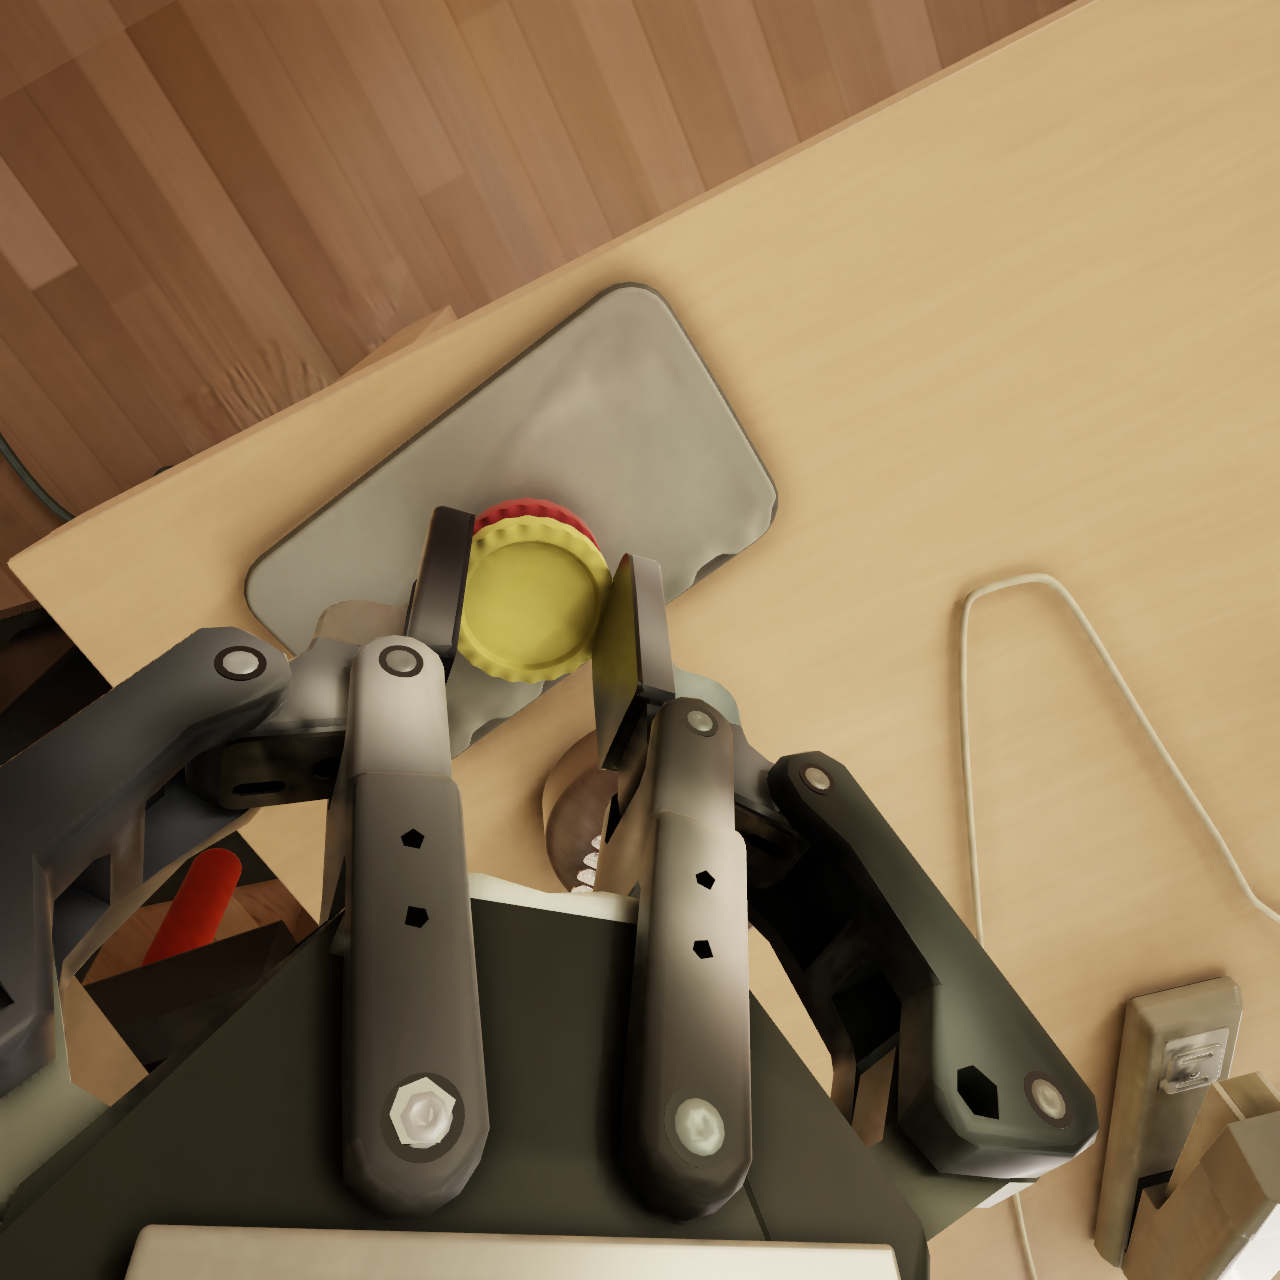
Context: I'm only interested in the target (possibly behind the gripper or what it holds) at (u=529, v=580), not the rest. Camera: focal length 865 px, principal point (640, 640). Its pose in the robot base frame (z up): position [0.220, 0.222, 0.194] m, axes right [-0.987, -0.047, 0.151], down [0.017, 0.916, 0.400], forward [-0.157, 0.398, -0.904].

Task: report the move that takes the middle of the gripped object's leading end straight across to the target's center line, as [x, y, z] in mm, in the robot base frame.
[-0.5, 2.4, 0.0]

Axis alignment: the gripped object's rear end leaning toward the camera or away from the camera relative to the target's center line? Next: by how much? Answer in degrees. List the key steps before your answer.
If it were straight, the gripped object would be seen about 21° from end-on
It's seen about 22° from end-on
Its rear end leans 22 - 21 = 1° away from the camera, so its leading end points toward the camera
=> Away, 1°

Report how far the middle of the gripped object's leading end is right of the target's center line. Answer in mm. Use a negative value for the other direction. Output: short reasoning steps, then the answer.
Leading end at (529, 595), target at (529, 580)
Gap along the axis ≈ 15.1 mm
Pushed straight on, it lands at (526, 569)
Its miss has a component of 1.5 px left
Scale that way ≈ 4.87 px/mm
Offset = 1.5 / 4.87 = 0.3 mm
=> -0.3

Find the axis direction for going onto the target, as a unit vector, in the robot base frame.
[0.00, 0.00, -1.00]

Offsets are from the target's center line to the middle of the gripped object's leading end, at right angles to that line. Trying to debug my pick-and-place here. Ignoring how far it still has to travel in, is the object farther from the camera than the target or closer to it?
Closer

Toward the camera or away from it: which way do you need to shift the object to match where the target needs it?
Away

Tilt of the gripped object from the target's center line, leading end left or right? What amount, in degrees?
Left, 1°

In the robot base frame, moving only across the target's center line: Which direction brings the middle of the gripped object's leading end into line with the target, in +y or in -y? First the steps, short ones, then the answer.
Move right ≈ 0.3 mm, along [-1.00, -0.09, 0.00]
Move away from the camera ≈ 2.4 mm, along [-0.09, 1.00, 0.00]
y: 0.3 × -0.09 + 2.4 × 1.0 = 2.4 mm
=> +y
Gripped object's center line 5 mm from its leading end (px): (530, 605)
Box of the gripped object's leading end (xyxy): [443, 515, 611, 670]
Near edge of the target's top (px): (521, 504)
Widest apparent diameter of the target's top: 155 px
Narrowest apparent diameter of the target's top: 144 px
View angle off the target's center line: 20°
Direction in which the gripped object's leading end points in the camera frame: [-0.17, -0.42, 0.89]
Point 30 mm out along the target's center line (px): (535, 638)
